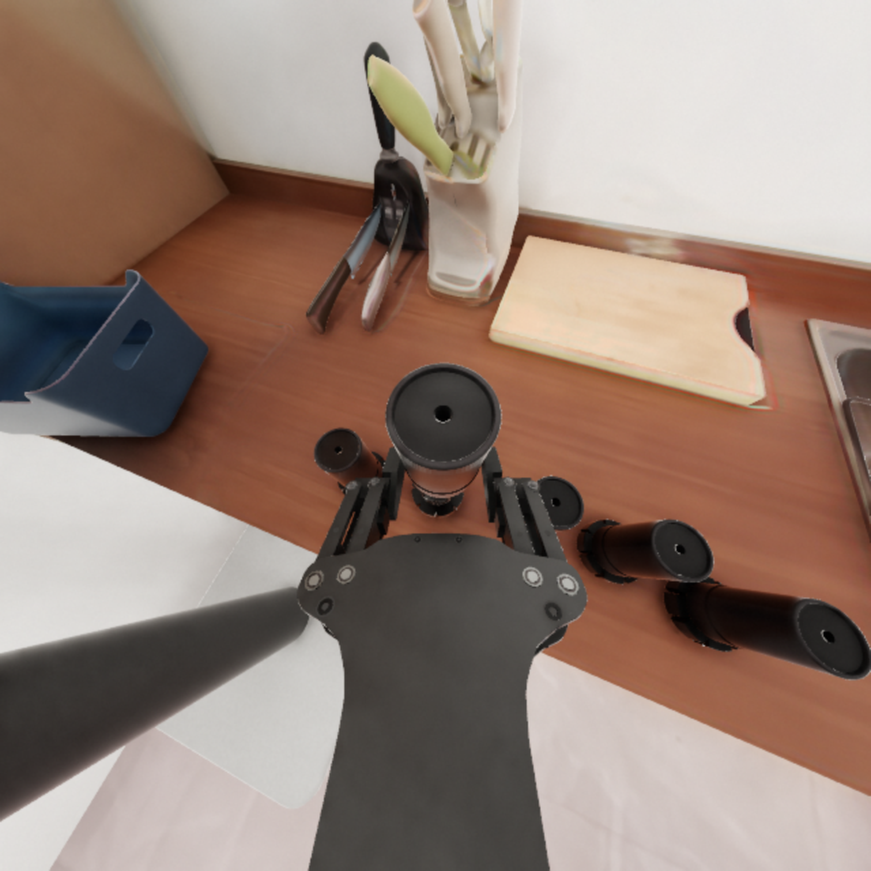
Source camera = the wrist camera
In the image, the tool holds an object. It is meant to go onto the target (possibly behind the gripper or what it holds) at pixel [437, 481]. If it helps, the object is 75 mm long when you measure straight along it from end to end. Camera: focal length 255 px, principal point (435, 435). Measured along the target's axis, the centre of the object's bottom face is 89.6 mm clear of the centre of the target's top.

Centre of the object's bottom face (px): (441, 462)
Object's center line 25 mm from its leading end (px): (442, 451)
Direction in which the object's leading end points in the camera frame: [0.02, 0.33, 0.94]
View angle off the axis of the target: 14 deg
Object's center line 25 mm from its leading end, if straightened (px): (442, 447)
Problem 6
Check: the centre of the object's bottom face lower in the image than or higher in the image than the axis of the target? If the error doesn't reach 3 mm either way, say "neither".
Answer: Lower
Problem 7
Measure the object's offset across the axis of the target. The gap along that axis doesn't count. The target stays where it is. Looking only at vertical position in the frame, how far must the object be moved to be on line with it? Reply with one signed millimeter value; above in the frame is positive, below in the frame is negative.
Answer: +10.7 mm
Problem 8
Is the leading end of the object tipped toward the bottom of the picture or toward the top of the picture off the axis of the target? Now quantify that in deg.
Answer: 5 deg up
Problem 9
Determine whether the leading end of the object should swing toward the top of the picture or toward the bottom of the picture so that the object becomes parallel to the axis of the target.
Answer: Down
